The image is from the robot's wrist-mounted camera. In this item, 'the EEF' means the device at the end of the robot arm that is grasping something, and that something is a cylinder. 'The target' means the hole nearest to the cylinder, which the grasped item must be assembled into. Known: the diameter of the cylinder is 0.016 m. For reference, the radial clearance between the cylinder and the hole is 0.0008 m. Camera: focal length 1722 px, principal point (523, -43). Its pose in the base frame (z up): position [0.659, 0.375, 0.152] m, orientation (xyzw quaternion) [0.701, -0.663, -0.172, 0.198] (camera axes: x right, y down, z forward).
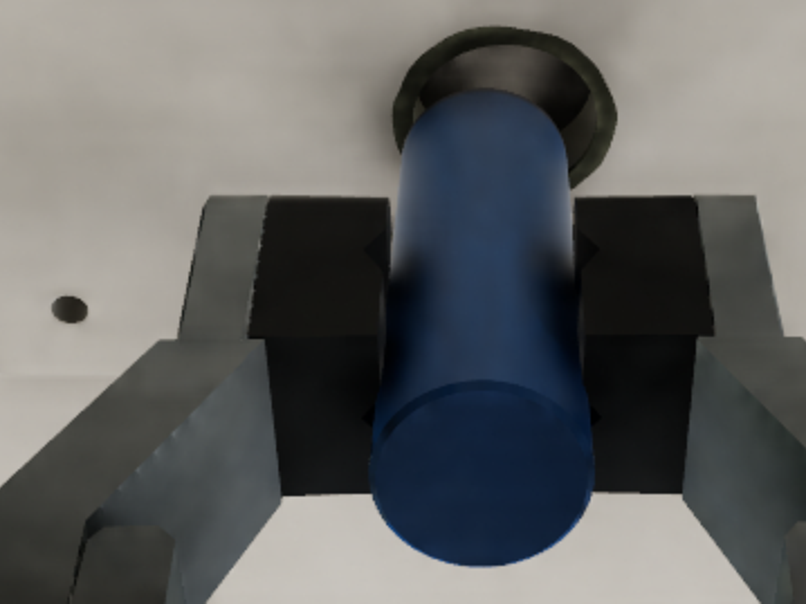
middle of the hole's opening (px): (505, 121)
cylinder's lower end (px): (484, 160)
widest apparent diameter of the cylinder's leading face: 165 px
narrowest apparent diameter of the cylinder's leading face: 146 px
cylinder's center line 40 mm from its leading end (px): (483, 405)
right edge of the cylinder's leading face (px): (566, 159)
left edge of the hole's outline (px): (412, 123)
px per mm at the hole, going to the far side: 8.4
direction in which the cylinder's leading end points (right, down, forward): [-0.02, -0.35, 0.94]
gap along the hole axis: 1.8 mm
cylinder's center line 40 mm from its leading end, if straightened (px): (485, 476)
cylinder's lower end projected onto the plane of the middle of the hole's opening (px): (484, 149)
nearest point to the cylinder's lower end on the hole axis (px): (505, 132)

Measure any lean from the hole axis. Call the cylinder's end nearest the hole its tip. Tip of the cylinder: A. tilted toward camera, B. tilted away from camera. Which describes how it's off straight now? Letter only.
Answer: B

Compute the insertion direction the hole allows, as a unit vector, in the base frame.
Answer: [0.00, 0.00, -1.00]

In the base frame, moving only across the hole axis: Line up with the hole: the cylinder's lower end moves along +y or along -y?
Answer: -y

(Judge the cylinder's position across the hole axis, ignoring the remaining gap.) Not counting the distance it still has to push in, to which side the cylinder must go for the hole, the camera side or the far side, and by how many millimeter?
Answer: To the camera side, 3.3 mm.

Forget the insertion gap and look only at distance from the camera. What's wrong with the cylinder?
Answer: Too far from the camera.

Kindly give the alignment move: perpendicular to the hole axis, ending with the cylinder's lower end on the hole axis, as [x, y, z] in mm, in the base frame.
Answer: [3.4, -1.9, 0.0]
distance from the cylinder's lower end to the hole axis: 3.9 mm
